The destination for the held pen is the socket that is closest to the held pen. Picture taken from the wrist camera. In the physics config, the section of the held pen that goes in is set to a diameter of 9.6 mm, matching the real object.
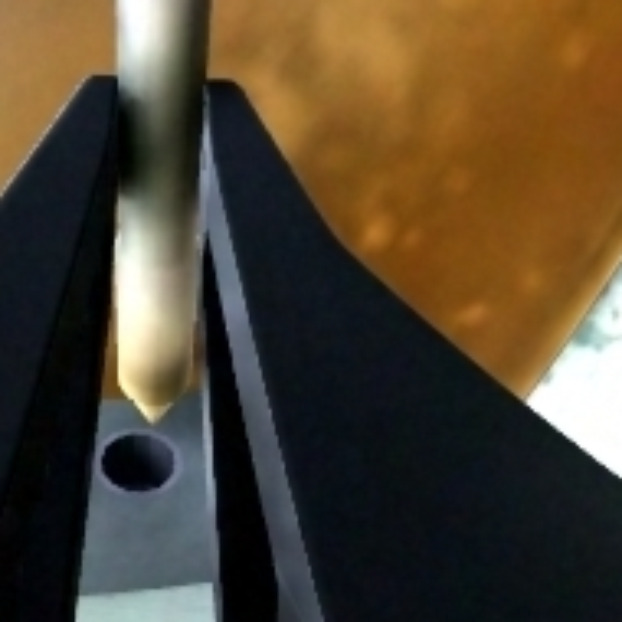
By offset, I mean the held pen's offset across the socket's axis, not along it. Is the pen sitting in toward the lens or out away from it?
out

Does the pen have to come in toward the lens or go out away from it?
in

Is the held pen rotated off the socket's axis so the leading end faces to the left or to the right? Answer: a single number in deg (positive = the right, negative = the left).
-1

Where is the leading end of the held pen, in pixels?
[153, 420]

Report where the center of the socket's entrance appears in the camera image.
[138, 462]

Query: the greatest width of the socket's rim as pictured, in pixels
74 px

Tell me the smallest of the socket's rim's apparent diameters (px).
57 px

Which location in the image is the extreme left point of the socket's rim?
[100, 461]

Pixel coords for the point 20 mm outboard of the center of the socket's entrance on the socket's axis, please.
[135, 399]

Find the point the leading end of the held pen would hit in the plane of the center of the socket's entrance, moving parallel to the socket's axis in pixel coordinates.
[153, 428]

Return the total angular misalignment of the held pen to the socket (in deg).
1 degree
